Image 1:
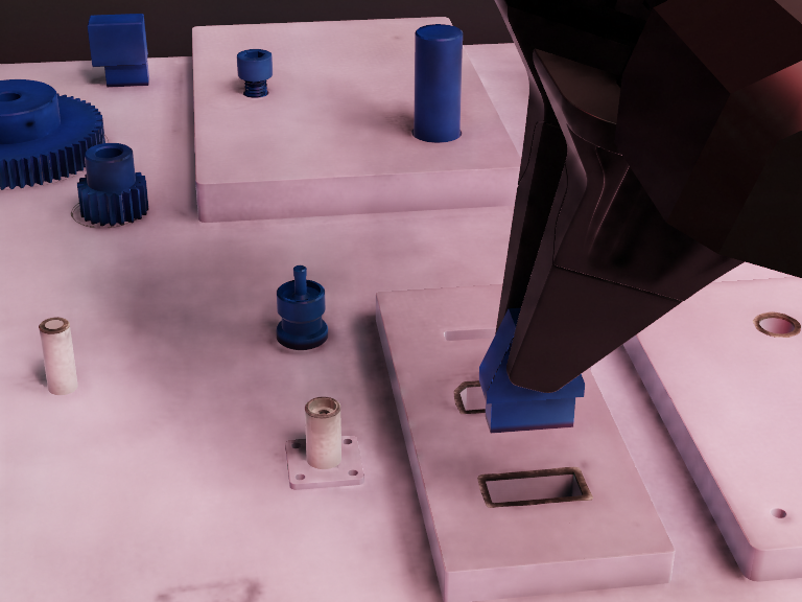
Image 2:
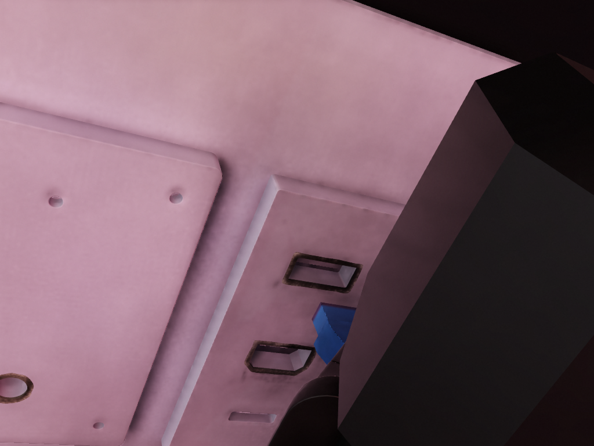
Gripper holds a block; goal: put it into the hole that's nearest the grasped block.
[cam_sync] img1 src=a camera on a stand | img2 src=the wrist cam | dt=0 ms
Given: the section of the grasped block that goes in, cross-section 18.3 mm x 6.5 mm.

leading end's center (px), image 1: (529, 421)
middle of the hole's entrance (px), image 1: (533, 487)
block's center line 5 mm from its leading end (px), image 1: (530, 402)
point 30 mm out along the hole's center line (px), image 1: (541, 375)
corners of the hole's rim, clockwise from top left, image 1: (484, 478), (574, 471), (584, 495), (491, 503)
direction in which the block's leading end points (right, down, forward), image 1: [0.00, 0.86, 0.50]
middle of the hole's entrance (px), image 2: (323, 273)
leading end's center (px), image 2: (343, 314)
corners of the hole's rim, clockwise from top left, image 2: (298, 257), (358, 267), (346, 289), (287, 280)
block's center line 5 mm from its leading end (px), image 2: (349, 326)
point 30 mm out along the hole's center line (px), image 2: (354, 342)
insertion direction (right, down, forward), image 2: [-0.25, -0.56, 0.79]
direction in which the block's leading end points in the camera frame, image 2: [-0.25, -0.56, 0.79]
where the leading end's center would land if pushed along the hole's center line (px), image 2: (326, 277)
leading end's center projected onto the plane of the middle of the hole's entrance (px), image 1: (525, 484)

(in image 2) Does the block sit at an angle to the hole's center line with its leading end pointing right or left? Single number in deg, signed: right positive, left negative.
0

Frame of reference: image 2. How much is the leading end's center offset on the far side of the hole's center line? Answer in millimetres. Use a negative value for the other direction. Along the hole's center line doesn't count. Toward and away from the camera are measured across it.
2.0

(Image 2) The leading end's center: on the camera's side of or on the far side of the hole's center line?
far side
